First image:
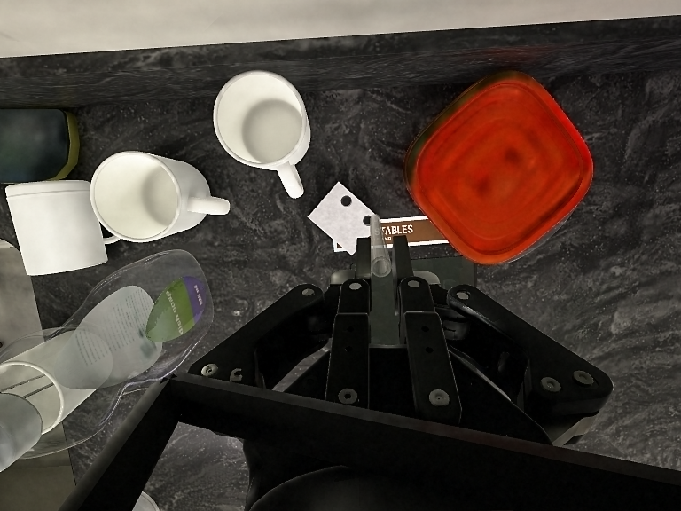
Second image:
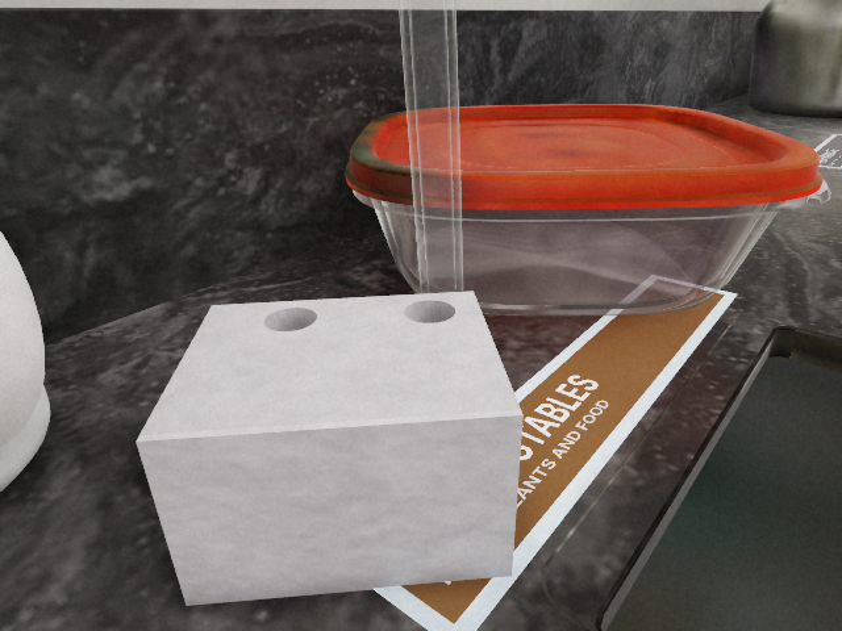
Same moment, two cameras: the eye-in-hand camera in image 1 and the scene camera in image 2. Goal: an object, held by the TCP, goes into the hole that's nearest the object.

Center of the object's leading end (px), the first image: (374, 218)
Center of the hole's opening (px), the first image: (368, 220)
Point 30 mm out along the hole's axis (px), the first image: (371, 223)
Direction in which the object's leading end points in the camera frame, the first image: [0.08, -0.20, 0.98]
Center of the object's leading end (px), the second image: (441, 287)
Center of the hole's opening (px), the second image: (429, 311)
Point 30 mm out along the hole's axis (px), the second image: (427, 172)
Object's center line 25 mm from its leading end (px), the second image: (436, 179)
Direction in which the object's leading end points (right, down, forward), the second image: [0.06, 0.85, 0.53]
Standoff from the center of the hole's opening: 3 mm
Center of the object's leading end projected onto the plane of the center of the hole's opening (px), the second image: (442, 299)
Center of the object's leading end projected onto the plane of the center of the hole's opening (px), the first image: (374, 218)
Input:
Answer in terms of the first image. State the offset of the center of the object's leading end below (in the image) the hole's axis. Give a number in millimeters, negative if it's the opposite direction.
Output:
-2
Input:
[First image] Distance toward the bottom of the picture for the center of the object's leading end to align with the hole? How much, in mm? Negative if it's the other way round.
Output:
+2
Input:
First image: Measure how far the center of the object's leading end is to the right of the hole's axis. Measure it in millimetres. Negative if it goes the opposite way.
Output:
+6
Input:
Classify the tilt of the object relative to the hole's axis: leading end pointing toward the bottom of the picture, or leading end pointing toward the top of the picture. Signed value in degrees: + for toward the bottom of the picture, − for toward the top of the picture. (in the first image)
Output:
-2
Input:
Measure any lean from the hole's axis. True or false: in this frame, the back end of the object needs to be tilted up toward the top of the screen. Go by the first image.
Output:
True
